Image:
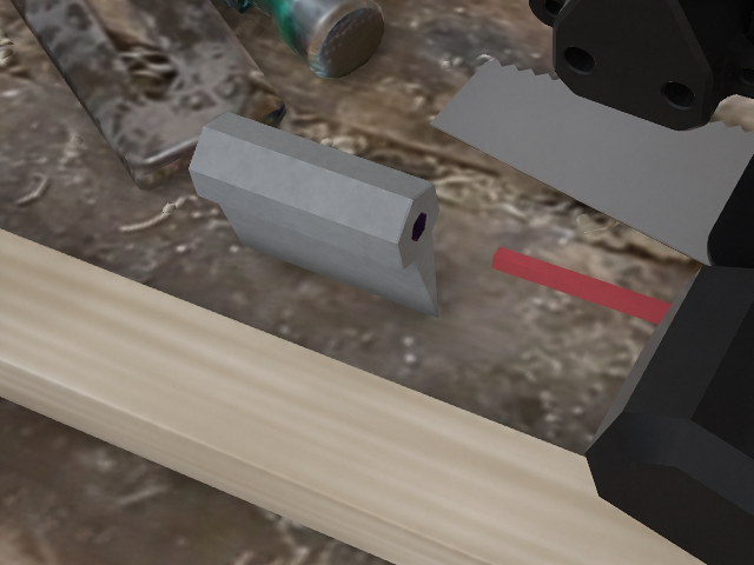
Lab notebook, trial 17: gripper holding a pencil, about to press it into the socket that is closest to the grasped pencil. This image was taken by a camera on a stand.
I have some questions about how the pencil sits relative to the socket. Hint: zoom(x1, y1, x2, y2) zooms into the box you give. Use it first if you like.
zoom(360, 110, 690, 440)
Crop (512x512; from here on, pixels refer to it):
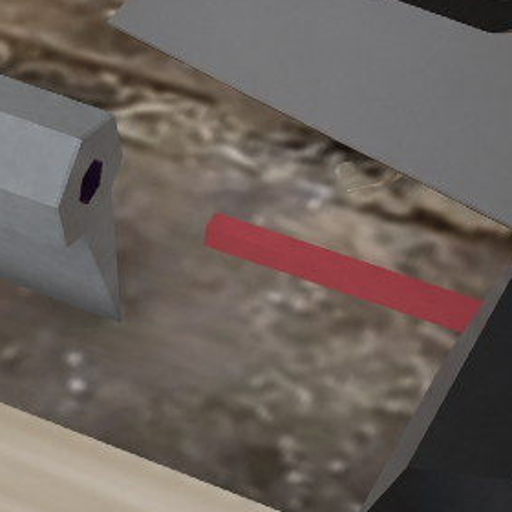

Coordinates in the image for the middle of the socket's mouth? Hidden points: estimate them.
(90, 181)

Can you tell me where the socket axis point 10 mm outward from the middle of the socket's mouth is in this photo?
(150, 202)

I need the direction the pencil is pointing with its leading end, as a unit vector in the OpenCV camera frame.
[-0.88, -0.31, 0.37]

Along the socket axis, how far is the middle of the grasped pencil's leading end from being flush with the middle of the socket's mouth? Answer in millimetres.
22.0 mm

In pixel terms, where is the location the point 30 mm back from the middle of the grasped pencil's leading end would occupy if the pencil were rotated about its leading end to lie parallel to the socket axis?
(399, 296)

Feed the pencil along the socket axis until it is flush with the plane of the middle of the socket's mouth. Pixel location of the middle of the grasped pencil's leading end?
(80, 182)

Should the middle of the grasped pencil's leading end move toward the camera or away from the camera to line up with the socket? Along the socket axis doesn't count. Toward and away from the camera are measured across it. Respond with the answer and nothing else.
Away

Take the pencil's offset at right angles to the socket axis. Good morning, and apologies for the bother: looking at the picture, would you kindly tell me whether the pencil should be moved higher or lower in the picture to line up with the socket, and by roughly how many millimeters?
Higher, by 0.7 mm

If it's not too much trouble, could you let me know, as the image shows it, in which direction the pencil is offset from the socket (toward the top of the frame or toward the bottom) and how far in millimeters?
Toward the bottom of the frame, 0.7 mm

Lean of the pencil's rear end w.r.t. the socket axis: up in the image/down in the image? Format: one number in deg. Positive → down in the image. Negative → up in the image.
-0.9
